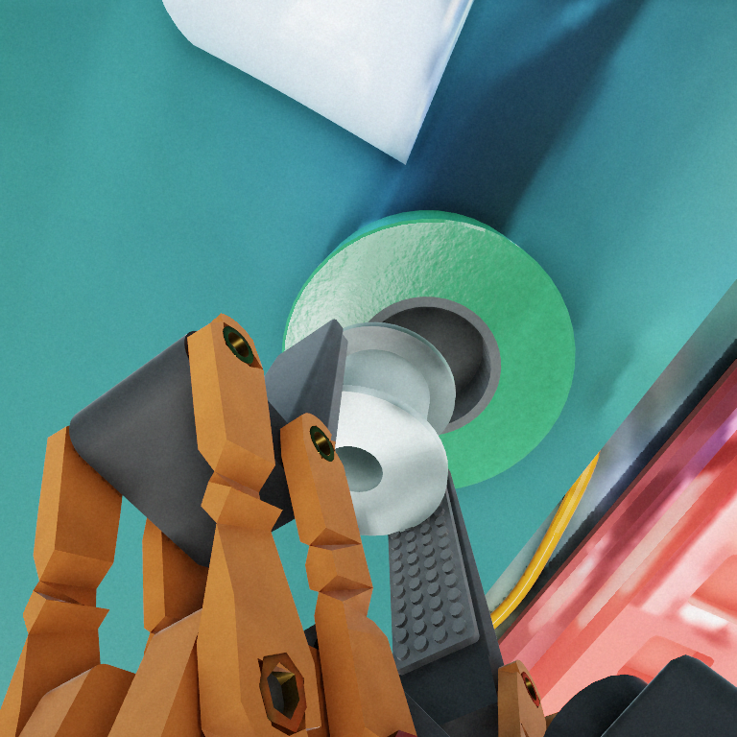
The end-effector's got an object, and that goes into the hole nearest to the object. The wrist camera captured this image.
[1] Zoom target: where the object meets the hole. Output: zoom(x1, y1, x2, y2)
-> zoom(230, 260, 620, 650)
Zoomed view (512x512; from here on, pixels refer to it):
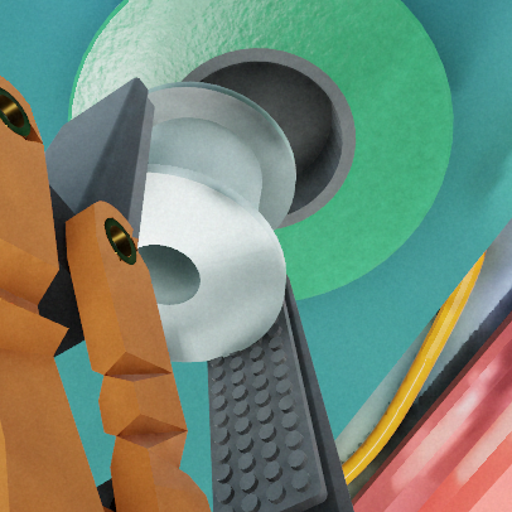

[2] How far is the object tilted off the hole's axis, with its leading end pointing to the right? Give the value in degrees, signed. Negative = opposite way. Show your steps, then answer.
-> Leading end at [196, 170]
30 mm back along its center line: [171, 245]
If it were straight, that would be at [188, 228]
The difference has a component of 16.6 px to the left
At about 4.67 px/mm, that's 16.6 / 4.67 = 3.6 mm
Its rear end leans asin(3.6 / 30) = 7° that way, so its leading end points to the right
So: 7

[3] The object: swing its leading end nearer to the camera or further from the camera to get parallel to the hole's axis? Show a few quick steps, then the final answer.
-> If it were straight, the object would be seen about 24° from end-on
It's seen about 34° from end-on
Its rear end leans 34 - 24 = 10° further from the camera, so its leading end points nearer to the camera
So: further

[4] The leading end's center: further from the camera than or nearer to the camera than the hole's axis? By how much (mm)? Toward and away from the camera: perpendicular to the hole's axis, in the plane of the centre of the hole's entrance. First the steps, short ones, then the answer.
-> Leading end at [196, 170], hole at [255, 144]
Gap along the axis ≈ 32.2 mm
Pushed straight in, it lands at [203, 126]
Its miss has a component of 15.8 px nearer to the camera
Scale that way ≈ 3.12 px/mm
Offset = 15.8 / 3.12 = 5.1 mm
So: 5.1 mm nearer

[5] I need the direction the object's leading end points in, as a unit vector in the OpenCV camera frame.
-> [0.20, -0.50, 0.84]

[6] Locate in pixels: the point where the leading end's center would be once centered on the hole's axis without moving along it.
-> [258, 191]
